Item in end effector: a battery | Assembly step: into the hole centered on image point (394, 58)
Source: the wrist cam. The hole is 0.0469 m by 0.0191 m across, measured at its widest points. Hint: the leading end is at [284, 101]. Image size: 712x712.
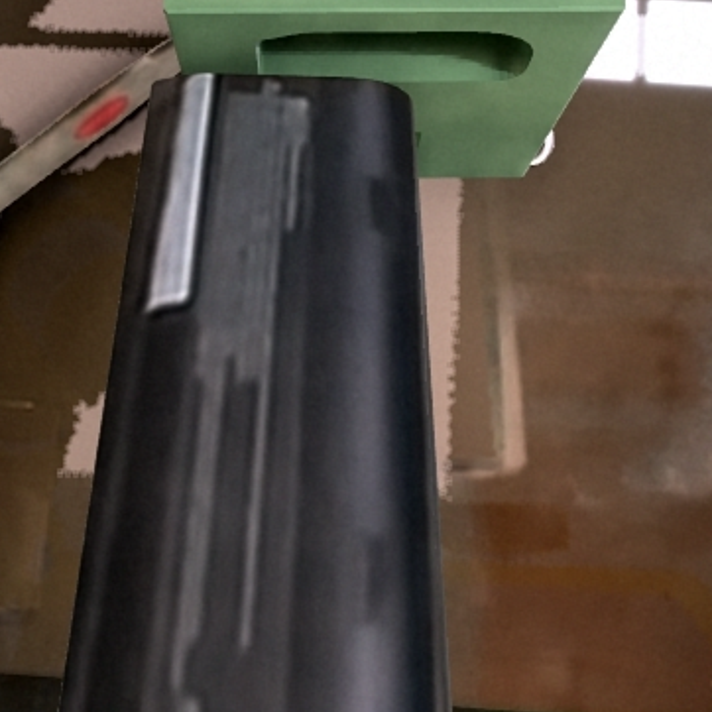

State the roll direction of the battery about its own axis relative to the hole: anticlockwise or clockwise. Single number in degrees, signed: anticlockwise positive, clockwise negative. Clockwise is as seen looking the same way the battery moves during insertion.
-2

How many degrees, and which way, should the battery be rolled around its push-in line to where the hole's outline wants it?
2° counterclockwise.

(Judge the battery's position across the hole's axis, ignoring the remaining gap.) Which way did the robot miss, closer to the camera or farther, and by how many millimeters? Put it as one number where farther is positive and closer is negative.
+9.3 mm

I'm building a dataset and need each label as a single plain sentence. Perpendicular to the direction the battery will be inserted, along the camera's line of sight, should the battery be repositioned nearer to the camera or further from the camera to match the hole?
It should be repositioned nearer to the camera.

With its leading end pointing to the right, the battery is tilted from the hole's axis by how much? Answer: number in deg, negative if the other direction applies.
1

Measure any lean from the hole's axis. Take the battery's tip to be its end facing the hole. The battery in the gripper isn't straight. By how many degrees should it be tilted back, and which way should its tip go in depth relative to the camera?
9°, tip toward the camera

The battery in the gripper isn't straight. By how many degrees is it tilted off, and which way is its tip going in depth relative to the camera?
9°, tip away from the camera

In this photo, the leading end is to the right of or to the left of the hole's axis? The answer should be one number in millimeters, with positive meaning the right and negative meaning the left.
-19.3

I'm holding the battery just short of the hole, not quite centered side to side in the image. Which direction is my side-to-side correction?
Rightward.

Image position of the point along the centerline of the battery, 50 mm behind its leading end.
[272, 394]

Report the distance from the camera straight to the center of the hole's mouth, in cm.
15.7 cm

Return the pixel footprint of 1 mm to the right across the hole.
5.9

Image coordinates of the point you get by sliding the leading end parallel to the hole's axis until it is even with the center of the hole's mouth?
[285, 83]
